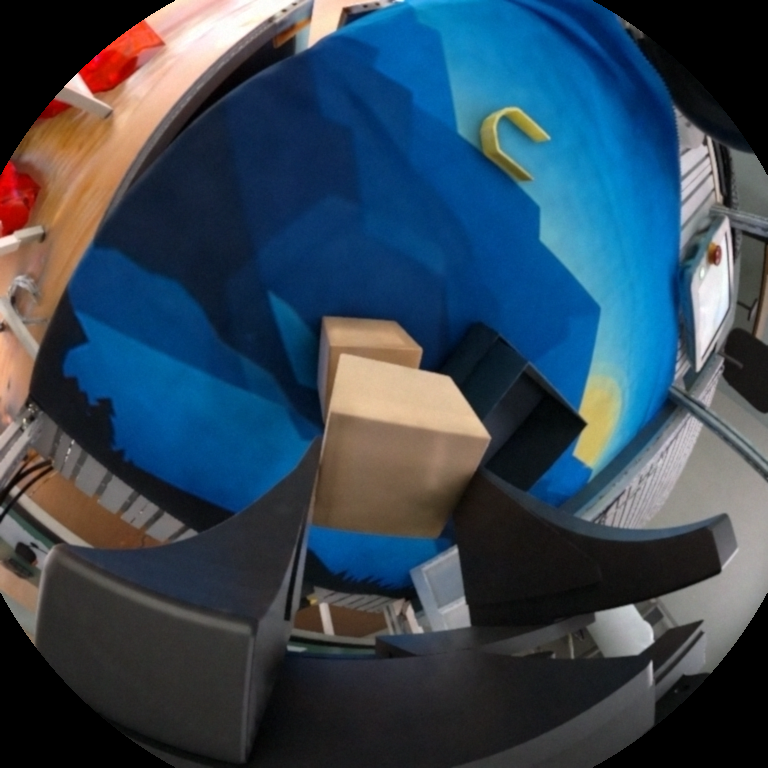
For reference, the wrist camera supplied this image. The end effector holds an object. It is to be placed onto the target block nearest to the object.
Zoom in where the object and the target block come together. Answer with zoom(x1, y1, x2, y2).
zoom(290, 270, 530, 510)
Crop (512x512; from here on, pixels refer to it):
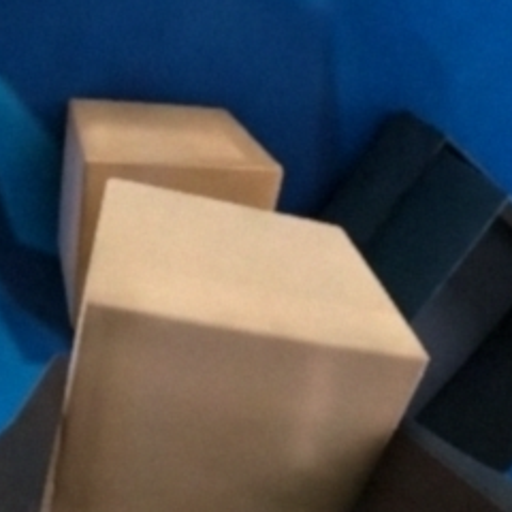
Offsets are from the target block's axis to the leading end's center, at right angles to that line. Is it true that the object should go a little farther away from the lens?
Yes
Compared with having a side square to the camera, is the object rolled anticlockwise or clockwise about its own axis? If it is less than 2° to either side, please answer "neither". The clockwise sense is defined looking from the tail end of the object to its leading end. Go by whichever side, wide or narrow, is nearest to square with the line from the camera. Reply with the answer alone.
Clockwise
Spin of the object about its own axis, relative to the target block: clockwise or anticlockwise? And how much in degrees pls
6° clockwise
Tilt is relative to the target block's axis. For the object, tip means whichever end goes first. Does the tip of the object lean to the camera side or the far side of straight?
It leans to the far side, by 10°.
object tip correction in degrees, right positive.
-8
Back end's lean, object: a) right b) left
b
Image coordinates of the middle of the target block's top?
(174, 252)
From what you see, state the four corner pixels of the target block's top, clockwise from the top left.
(84, 158), (284, 168), (247, 327), (71, 331)
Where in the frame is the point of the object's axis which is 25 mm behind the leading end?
(207, 363)
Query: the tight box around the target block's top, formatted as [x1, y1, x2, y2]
[71, 158, 284, 331]
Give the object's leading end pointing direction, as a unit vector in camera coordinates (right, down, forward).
[-0.08, -0.40, 0.91]
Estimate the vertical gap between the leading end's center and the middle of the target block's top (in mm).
35
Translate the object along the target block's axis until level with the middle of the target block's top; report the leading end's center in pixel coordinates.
(168, 242)
